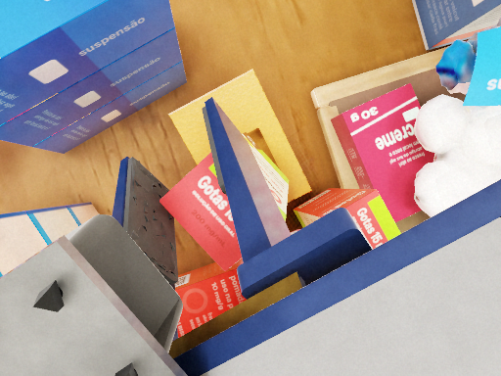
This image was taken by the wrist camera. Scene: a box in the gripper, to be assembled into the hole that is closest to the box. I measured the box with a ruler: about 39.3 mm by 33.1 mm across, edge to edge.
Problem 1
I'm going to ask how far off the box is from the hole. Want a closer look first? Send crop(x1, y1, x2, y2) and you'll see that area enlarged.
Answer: crop(130, 60, 340, 270)
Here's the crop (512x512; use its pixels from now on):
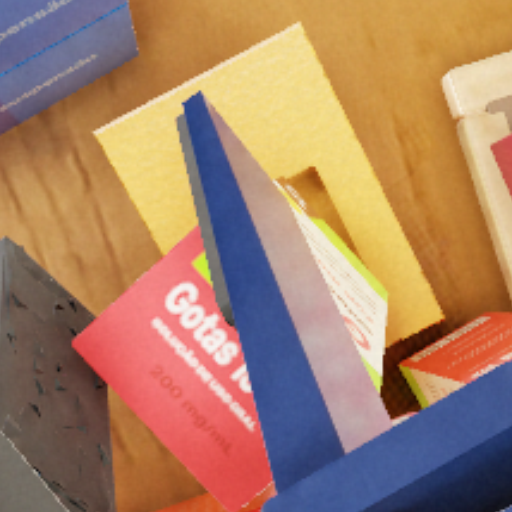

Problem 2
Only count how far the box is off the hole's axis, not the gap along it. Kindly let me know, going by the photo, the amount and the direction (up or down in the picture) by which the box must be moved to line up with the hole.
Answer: Up, 1 mm

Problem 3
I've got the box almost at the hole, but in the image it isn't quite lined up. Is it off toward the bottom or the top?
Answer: bottom

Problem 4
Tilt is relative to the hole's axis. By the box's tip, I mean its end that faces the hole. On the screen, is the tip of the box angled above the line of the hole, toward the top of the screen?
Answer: No

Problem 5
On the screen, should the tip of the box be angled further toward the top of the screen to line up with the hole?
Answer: Yes

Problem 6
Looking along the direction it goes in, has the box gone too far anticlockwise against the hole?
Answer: Yes

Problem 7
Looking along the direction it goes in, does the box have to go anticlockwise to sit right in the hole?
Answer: No

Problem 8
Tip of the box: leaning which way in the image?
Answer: Right

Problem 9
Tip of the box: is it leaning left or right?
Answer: Right.
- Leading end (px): (286, 277)
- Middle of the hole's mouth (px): (289, 266)
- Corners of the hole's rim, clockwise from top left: (192, 226), (314, 164), (385, 304), (267, 361)
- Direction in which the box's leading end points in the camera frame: [0.11, -0.20, 0.97]
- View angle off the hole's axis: 14°
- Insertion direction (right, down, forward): [0.00, -0.29, 0.96]

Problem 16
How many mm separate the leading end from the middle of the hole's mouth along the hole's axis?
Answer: Unclear from nearly end-on: roughly 0 to 15 mm. A look from the side would settle it.
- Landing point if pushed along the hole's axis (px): (286, 271)
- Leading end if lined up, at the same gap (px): (289, 272)
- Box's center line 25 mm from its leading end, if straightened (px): (285, 305)
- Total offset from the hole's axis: 2 mm
